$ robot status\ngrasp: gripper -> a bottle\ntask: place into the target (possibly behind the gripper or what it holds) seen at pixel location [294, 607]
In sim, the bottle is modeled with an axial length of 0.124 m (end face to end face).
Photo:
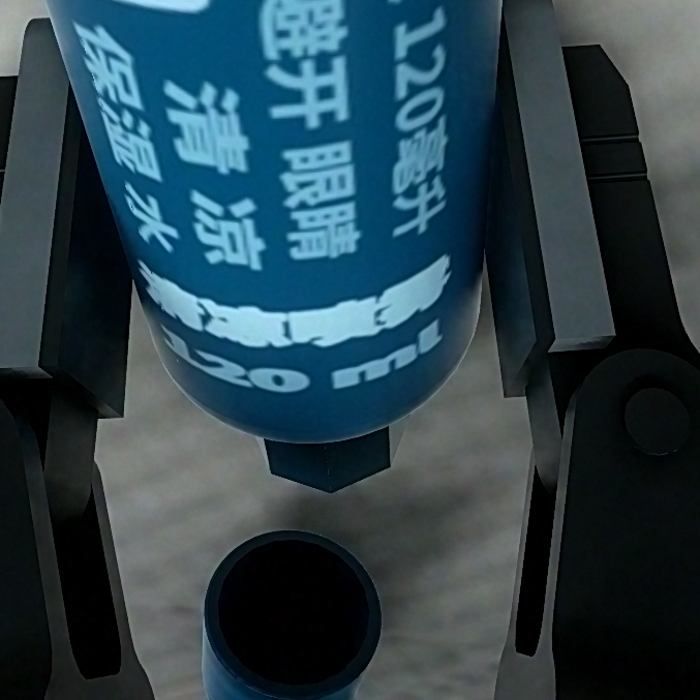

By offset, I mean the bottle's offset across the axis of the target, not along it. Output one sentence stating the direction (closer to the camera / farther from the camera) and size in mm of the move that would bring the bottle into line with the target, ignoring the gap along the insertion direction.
Move it 5.5 mm closer to the camera.
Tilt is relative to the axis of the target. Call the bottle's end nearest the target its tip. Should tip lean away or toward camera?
toward
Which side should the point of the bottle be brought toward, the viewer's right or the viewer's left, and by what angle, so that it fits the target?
The viewer's left, 10°
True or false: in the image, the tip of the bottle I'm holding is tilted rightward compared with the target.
True
